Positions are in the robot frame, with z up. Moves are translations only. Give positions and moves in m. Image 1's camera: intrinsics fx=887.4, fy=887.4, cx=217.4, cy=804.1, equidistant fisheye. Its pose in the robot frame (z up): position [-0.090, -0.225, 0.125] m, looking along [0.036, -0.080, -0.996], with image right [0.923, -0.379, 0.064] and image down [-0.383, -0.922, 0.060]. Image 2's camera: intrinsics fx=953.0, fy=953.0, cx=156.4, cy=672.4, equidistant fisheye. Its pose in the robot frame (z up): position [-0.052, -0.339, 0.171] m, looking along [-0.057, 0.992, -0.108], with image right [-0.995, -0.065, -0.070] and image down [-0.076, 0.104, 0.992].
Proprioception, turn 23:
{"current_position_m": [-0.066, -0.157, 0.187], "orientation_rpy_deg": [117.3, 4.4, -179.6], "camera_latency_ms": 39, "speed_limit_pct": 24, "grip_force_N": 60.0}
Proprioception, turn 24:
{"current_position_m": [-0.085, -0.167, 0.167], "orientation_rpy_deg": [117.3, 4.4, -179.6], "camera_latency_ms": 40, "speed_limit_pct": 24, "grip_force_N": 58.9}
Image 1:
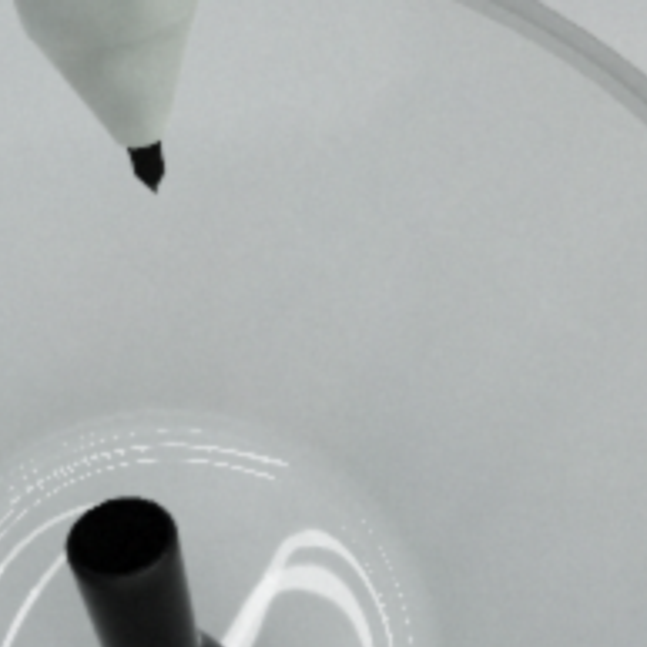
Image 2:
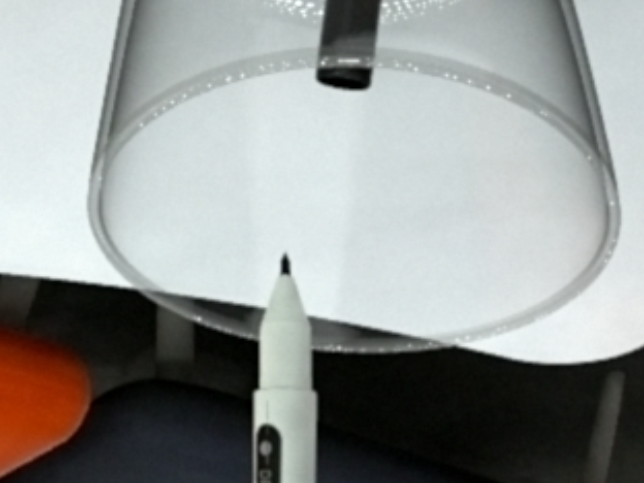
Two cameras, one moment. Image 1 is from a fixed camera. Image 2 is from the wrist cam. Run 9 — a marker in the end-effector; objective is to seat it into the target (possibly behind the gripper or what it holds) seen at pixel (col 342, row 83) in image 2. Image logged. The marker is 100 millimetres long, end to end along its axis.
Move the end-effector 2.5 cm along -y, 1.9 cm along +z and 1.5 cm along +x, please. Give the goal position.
[-0.070, -0.192, 0.186]
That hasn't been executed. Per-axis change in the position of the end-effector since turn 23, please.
[-0.019, -0.010, -0.020]
